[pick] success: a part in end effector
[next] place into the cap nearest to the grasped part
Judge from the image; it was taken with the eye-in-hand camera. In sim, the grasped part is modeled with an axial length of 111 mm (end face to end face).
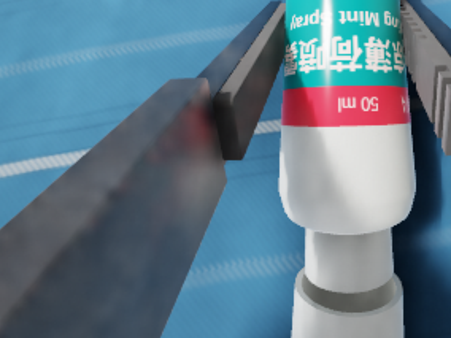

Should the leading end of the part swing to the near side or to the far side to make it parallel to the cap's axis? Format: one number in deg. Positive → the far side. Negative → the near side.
0
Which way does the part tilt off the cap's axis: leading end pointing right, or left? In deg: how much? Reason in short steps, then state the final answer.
Leading end at (349, 267)
50 mm back along its center line: (344, 54)
If it were straight, that would be at (353, 54)
The difference has a component of 9.3 px left
At about 3.48 px/mm, that's 9.3 / 3.48 = 2.7 mm
Its tail end leans asin(2.7 / 50) = 3° that way, so its leading end points right
Final answer: right, 3°
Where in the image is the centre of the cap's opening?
(348, 281)
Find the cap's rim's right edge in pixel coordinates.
(396, 284)
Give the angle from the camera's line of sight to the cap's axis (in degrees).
66°
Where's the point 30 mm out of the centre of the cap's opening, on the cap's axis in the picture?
(351, 140)
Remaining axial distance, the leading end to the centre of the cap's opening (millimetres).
2.7 mm
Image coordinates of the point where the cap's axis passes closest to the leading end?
(348, 267)
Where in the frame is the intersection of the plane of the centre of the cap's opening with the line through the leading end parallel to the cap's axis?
(348, 281)
